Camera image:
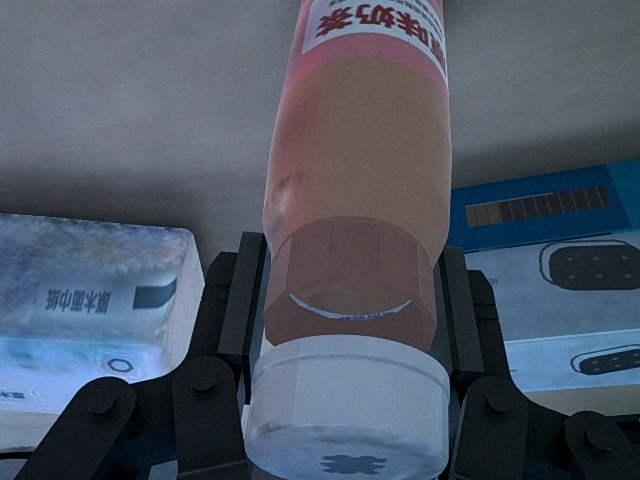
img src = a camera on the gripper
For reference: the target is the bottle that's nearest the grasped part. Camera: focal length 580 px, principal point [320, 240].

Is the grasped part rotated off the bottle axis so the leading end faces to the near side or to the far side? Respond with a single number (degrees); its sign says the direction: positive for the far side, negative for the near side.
-5.3
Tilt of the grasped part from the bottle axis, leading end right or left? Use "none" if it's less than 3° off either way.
none
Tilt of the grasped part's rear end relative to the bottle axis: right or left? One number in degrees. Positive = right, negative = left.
-1.1
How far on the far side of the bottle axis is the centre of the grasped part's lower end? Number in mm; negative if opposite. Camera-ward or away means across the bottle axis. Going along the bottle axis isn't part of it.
11.4
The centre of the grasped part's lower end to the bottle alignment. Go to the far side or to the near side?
Near side
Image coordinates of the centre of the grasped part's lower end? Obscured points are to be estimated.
[350, 380]
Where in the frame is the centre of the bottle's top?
[348, 332]
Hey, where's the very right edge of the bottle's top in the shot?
[436, 335]
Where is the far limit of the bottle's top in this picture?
[347, 376]
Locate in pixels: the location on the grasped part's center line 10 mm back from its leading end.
[348, 427]
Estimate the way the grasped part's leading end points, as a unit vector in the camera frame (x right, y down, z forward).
[0.08, -0.79, 0.60]
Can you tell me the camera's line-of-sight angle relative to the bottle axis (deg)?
56.3
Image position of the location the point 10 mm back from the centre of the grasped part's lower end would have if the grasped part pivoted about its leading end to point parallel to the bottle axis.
[349, 425]
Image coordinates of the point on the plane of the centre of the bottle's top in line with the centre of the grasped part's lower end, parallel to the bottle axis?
[350, 362]
